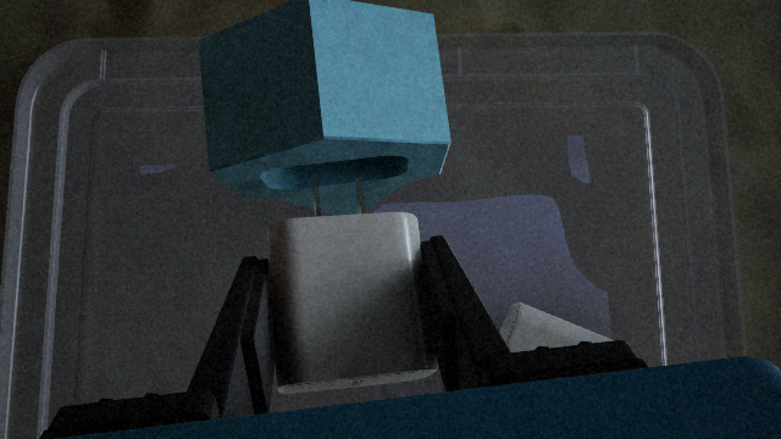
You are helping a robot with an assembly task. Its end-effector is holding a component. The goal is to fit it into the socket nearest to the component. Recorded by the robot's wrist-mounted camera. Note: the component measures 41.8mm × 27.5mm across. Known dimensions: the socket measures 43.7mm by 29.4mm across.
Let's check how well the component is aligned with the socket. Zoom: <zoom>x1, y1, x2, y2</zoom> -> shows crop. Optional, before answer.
<zoom>170, 39, 570, 439</zoom>
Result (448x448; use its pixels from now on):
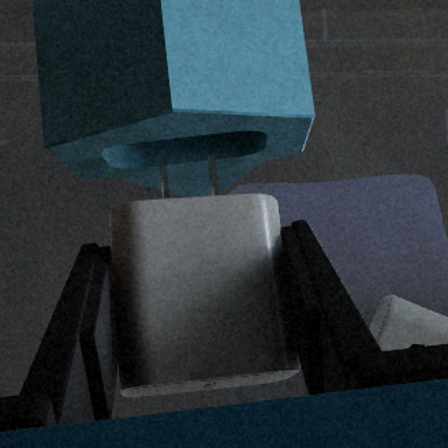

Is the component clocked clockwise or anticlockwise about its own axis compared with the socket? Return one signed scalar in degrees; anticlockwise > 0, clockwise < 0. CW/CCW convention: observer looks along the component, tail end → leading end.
-10

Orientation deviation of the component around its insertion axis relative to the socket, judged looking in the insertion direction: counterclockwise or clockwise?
clockwise

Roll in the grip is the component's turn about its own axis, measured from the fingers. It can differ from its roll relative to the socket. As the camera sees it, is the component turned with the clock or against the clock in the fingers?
with

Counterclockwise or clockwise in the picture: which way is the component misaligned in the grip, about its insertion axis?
clockwise

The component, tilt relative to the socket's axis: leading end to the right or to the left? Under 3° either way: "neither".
neither

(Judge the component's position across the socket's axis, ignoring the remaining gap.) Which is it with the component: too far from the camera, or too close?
Too close to the camera, 5.7 mm.

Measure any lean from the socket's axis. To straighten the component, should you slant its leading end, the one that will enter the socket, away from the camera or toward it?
toward

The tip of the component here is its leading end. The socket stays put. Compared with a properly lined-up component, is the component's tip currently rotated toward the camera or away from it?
The tip is rotated 9° away from the camera.

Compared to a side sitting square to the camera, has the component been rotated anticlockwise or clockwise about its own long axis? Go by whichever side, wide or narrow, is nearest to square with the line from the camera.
Clockwise

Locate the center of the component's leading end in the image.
(186, 156)

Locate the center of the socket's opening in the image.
(186, 150)

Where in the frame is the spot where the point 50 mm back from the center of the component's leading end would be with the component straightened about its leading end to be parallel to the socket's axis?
(207, 350)

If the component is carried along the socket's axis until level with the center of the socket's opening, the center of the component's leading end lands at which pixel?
(185, 145)

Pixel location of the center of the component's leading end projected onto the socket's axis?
(187, 161)
